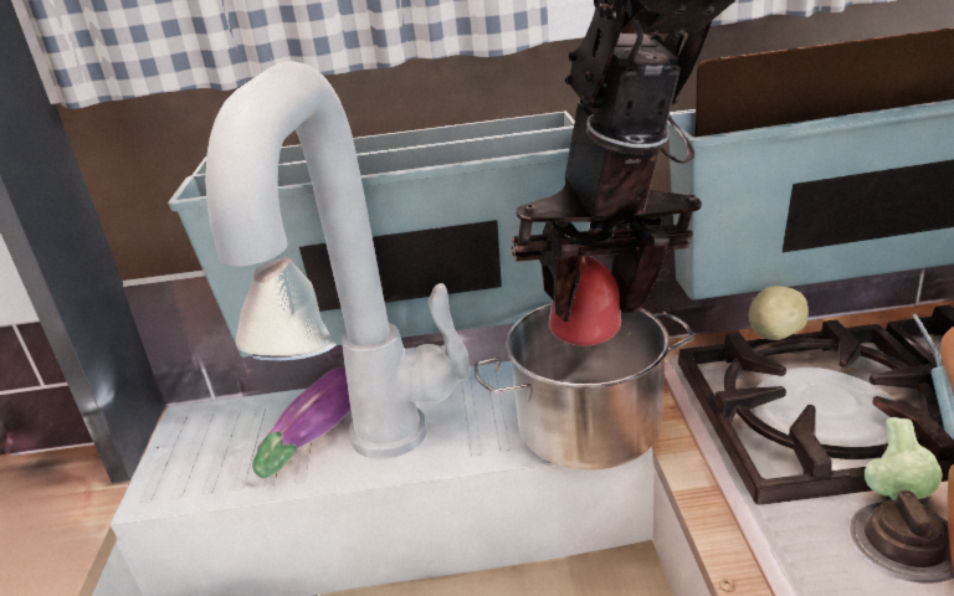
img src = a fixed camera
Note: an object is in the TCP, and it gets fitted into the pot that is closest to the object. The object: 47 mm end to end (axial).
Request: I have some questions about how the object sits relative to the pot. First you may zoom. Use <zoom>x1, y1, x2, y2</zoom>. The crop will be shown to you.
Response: <zoom>440, 220, 690, 470</zoom>
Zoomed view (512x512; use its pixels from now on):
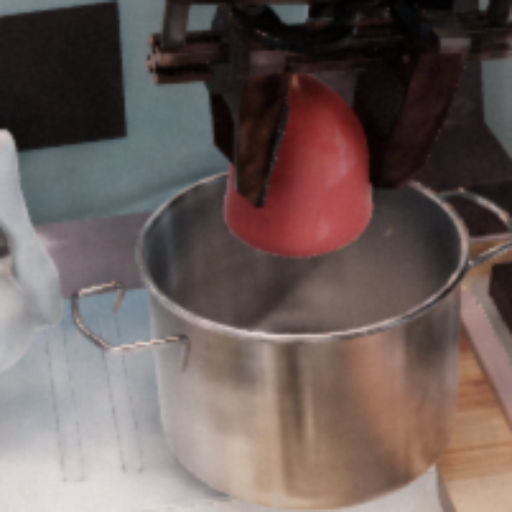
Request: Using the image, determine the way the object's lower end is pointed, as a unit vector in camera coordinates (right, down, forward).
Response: [0.08, 0.90, 0.43]
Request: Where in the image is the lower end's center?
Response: [300, 225]
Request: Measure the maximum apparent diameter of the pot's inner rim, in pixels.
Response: 319 px
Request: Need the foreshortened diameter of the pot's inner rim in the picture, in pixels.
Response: 169 px
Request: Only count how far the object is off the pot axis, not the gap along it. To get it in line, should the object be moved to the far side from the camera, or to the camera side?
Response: To the camera side, 4.4 mm.
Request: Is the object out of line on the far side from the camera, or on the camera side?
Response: On the far side from the camera, 4.4 mm.
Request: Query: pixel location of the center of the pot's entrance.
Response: [300, 241]
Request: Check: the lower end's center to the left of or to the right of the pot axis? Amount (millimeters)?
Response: right, 0.2 mm
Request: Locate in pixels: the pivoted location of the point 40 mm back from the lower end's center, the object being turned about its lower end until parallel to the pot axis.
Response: [295, 100]
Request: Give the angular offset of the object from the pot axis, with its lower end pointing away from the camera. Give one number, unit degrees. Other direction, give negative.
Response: -4
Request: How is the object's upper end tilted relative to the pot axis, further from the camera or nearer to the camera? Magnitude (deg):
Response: further, 4°
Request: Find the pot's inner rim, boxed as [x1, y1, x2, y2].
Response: [143, 163, 462, 333]
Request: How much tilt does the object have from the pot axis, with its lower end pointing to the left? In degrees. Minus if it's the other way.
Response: +1
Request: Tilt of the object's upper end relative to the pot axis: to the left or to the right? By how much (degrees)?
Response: right, 1°
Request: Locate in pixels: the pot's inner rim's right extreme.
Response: [462, 235]
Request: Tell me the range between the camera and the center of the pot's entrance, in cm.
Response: 44.5 cm
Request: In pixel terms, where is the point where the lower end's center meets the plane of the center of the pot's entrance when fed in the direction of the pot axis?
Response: [301, 232]
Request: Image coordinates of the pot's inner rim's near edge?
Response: [304, 333]
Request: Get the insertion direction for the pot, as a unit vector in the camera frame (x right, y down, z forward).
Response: [0.10, 0.87, 0.48]
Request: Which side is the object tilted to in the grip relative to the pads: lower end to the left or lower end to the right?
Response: right
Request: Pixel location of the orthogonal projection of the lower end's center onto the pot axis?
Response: [300, 233]
